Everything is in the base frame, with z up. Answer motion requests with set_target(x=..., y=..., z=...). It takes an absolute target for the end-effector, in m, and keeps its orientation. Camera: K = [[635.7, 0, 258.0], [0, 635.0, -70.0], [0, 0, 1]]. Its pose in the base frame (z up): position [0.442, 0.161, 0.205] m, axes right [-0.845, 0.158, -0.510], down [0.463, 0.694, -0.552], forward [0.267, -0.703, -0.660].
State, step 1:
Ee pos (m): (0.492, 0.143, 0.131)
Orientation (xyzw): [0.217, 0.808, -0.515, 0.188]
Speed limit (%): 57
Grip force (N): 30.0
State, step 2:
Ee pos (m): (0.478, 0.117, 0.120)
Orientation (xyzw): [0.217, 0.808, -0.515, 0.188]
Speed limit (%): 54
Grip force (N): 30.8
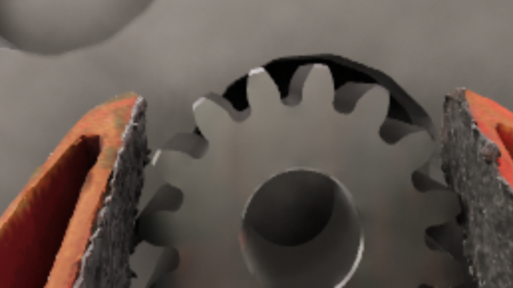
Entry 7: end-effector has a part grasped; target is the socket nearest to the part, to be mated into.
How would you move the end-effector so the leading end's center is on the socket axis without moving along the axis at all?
set_target(x=0.474, y=0.118, z=0.117)
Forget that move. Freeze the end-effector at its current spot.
set_target(x=0.478, y=0.117, z=0.120)
